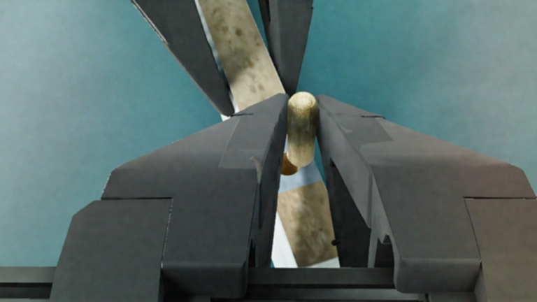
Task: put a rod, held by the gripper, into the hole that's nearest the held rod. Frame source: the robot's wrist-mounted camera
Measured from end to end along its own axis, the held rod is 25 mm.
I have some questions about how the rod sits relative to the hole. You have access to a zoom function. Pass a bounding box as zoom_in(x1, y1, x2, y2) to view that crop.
zoom_in(230, 60, 360, 190)
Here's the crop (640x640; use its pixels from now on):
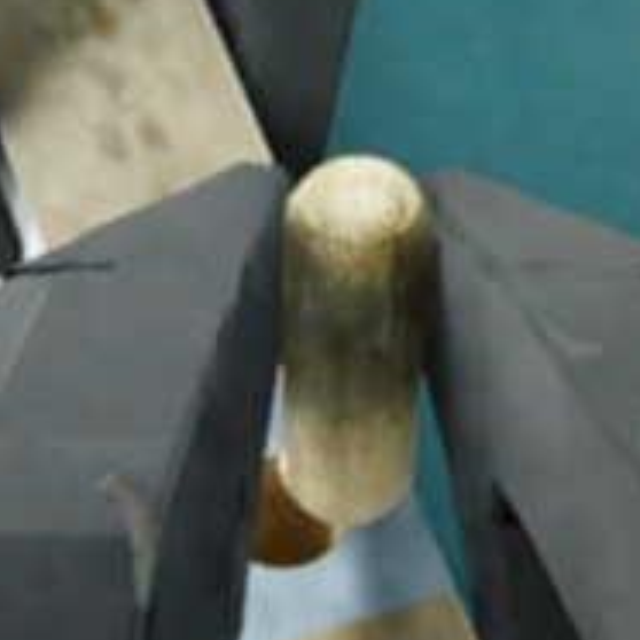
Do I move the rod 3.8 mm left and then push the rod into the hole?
Not yet. Swing the rod's back end 8 deg toward the camera, pivoting on its leading end. Then make that move, and push it straight in.
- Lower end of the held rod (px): (346, 483)
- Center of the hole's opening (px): (282, 511)
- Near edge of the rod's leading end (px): (345, 536)
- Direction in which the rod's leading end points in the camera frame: [0.01, 0.62, 0.78]
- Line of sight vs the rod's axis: 38 deg
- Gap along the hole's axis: 3.8 mm
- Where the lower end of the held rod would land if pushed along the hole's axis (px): (344, 514)
